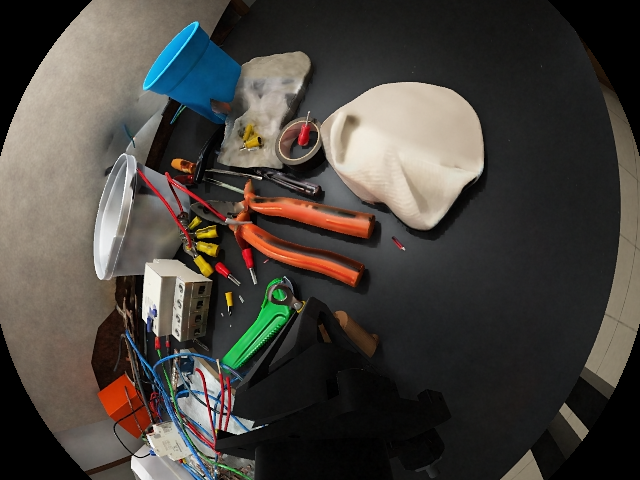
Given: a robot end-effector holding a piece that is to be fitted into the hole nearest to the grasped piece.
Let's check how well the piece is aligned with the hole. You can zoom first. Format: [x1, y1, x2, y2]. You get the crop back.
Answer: [270, 260, 380, 370]
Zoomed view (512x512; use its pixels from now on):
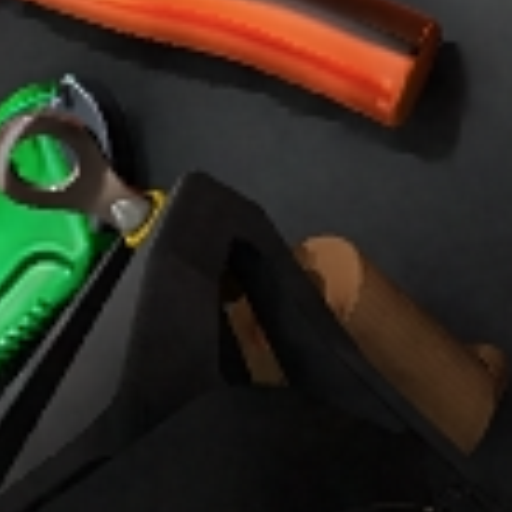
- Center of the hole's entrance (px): (286, 309)
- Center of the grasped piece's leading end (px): (239, 270)
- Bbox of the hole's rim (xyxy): [249, 268, 325, 350]
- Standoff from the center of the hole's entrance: 9.4 mm
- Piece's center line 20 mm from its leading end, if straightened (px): (149, 193)
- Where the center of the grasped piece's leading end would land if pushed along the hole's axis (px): (279, 303)

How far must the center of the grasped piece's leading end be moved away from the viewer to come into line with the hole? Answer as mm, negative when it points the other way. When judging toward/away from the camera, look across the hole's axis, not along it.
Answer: -2.8

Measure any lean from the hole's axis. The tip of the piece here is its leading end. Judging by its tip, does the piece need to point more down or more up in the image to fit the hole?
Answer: down

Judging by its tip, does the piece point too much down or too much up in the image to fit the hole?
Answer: up
